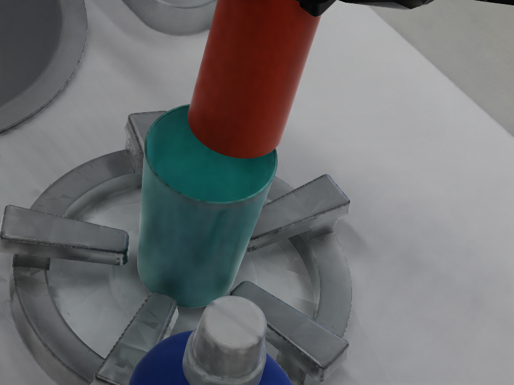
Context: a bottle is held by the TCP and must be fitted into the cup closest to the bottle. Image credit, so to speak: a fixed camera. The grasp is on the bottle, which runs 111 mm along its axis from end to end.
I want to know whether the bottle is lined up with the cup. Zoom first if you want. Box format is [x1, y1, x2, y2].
[70, 0, 370, 300]
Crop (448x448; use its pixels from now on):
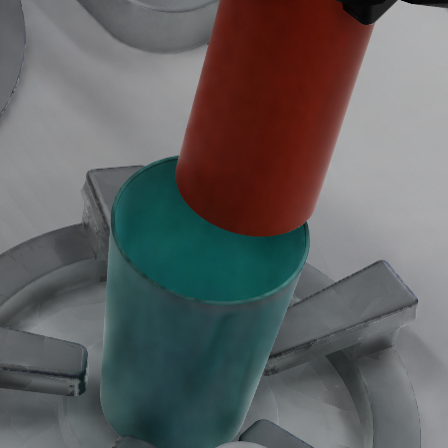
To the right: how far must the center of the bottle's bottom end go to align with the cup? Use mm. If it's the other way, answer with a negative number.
-6.0
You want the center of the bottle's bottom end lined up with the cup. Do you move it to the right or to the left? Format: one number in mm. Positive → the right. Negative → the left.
-6.0
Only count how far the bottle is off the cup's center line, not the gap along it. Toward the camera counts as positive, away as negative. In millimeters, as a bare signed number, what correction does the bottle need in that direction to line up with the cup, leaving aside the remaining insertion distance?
11.0
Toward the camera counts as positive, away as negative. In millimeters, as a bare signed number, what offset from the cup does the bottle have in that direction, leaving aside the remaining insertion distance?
-11.0
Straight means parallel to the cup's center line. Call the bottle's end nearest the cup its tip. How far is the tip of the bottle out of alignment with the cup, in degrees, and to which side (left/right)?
2.1 degrees, left
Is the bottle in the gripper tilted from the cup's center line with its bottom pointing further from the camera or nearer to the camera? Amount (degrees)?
Nearer, 3.9°
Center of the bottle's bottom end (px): [246, 185]
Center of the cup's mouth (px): [211, 227]
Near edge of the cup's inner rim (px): [194, 298]
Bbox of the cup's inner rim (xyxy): [115, 157, 305, 300]
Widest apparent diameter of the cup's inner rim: 192 px
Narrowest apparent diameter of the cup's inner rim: 139 px
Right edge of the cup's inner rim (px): [305, 248]
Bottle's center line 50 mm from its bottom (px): [291, 25]
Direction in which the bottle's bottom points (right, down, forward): [-0.21, 0.69, 0.69]
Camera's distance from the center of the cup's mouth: 60.0 cm
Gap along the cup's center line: 5.1 mm
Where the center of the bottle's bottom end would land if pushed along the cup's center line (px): [243, 200]
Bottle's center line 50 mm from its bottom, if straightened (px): [281, 33]
